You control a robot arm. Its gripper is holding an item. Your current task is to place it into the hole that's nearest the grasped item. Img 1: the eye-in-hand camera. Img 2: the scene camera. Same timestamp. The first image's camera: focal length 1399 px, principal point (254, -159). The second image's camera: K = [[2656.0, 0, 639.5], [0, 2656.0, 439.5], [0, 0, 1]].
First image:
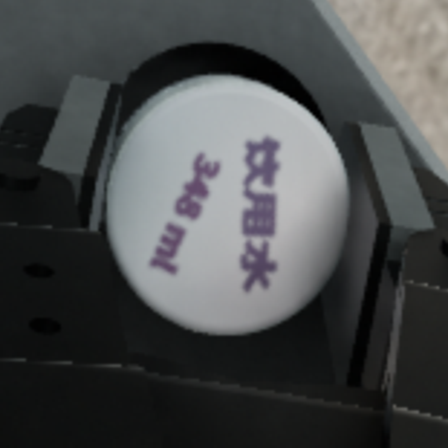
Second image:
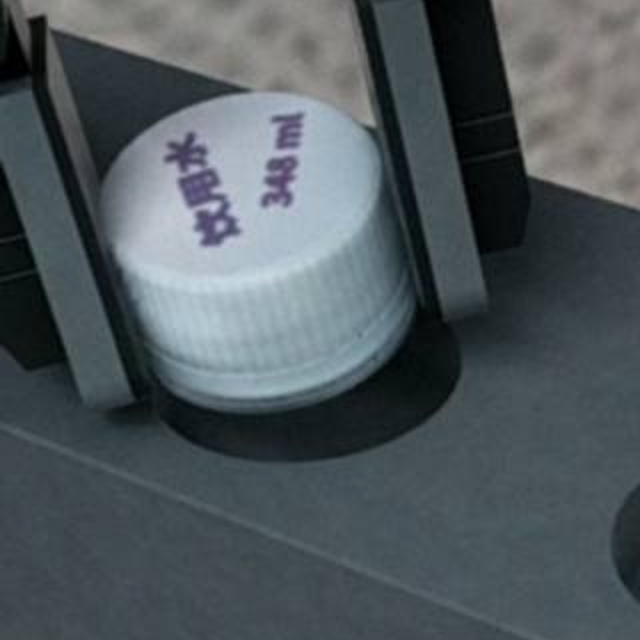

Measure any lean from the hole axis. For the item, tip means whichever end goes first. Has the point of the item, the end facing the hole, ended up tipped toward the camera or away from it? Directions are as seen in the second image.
Away from it
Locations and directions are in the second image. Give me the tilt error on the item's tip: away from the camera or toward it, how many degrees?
Away from the camera, 10°
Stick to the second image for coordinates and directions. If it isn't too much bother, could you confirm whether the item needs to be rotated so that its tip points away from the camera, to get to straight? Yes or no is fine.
No
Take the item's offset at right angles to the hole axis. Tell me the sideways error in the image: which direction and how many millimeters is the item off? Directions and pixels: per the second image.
Left, 2 mm
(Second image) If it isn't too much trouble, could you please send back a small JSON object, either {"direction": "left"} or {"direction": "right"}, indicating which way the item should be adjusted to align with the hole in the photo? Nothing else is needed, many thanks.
{"direction": "right"}
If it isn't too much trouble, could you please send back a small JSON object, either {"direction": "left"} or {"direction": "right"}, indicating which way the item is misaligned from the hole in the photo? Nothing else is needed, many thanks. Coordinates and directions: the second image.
{"direction": "left"}
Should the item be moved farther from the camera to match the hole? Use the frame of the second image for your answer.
No
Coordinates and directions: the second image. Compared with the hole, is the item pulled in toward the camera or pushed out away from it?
Pushed out
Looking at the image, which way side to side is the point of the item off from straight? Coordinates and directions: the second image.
Right
